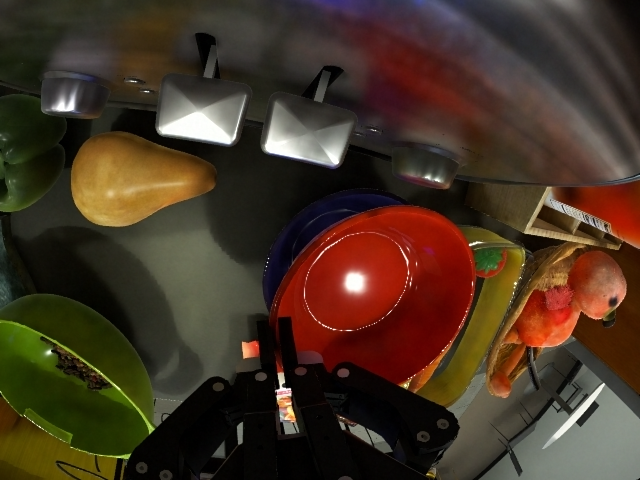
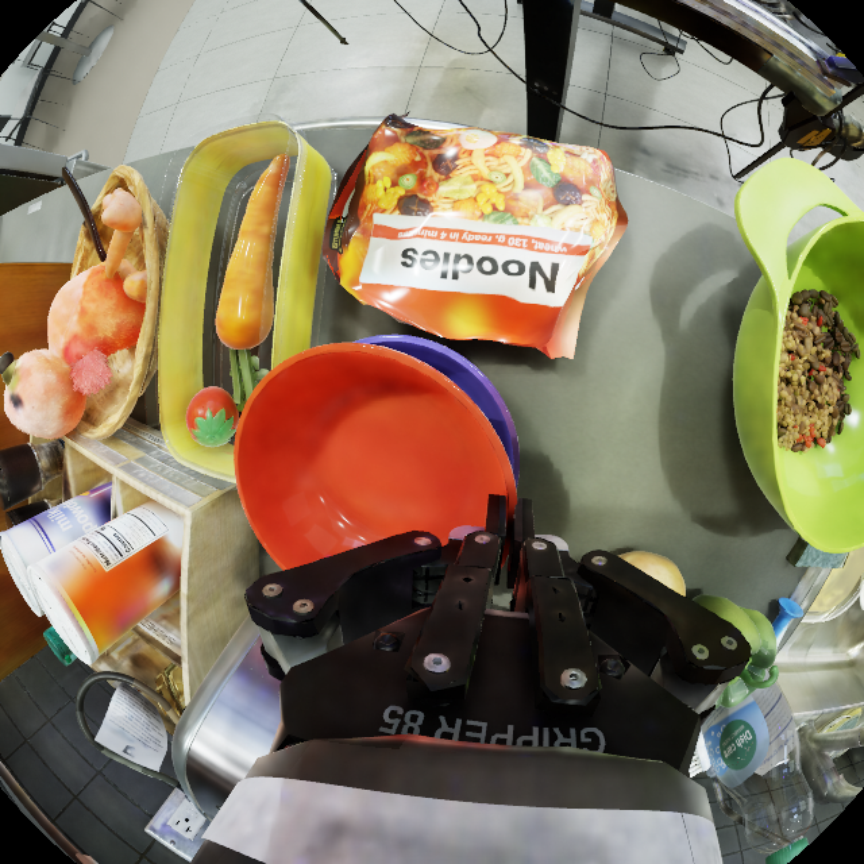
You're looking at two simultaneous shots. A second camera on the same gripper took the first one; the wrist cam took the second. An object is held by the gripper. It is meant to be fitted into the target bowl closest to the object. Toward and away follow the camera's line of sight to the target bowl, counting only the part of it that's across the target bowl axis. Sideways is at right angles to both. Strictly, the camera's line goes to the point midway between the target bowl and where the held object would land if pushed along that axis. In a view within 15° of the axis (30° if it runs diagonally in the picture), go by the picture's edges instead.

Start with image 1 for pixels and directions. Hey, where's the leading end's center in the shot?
[359, 284]

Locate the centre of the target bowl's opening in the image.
[356, 281]

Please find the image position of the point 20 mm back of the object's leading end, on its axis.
[369, 298]

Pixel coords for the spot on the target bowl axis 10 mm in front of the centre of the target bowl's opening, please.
[361, 287]

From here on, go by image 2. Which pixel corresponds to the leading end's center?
[390, 465]

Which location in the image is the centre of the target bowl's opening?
[393, 461]

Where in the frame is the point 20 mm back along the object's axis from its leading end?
[377, 480]

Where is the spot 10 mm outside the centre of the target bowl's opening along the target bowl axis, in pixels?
[387, 467]

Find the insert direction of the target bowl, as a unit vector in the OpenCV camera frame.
[0.21, -0.24, 0.95]

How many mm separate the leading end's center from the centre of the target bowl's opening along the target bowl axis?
6.0 mm

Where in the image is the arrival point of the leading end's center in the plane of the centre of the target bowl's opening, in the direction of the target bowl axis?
[393, 462]

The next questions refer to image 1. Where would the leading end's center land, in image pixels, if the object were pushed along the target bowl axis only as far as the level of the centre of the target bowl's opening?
[356, 280]

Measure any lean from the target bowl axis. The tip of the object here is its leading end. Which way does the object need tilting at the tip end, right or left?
Right

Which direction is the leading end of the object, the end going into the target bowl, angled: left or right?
left

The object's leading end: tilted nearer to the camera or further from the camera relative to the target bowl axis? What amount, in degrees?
1.6° further
